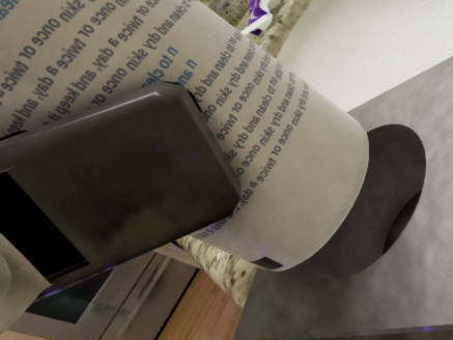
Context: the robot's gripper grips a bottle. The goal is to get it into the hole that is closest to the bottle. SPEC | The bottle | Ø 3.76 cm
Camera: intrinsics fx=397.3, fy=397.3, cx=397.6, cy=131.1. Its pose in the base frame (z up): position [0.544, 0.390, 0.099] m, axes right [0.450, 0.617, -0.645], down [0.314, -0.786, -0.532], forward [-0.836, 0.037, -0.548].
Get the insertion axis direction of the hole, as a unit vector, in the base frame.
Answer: [0.00, 0.00, -1.00]
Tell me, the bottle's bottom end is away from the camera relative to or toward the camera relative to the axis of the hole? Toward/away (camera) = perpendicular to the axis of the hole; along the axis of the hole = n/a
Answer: Away
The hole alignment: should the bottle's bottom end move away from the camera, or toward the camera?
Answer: Toward
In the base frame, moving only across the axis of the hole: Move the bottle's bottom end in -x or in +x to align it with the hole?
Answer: +x
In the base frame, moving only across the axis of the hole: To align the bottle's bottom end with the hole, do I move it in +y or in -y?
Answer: +y
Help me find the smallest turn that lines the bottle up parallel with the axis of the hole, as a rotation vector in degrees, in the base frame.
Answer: [-1, 5, 0]
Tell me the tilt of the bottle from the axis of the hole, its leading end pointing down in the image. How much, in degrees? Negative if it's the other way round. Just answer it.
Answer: 0
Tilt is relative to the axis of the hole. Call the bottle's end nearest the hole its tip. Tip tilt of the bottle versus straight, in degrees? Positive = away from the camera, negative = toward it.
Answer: -5°
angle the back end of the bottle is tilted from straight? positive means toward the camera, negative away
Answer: -5°
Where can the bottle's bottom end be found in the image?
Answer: (319, 195)
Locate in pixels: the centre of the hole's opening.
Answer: (359, 194)
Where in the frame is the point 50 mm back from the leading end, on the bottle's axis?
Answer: (88, 56)
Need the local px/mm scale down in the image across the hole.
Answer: 4.4
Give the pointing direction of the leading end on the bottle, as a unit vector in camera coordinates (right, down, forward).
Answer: [0.69, 0.55, 0.47]
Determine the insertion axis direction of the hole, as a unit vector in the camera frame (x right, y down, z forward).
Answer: [0.65, 0.53, 0.55]
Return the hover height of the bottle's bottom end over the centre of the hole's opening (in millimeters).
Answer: 6 mm
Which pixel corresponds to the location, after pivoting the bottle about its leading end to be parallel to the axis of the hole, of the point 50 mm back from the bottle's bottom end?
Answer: (84, 56)
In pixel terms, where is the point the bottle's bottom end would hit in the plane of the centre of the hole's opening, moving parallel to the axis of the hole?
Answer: (337, 206)
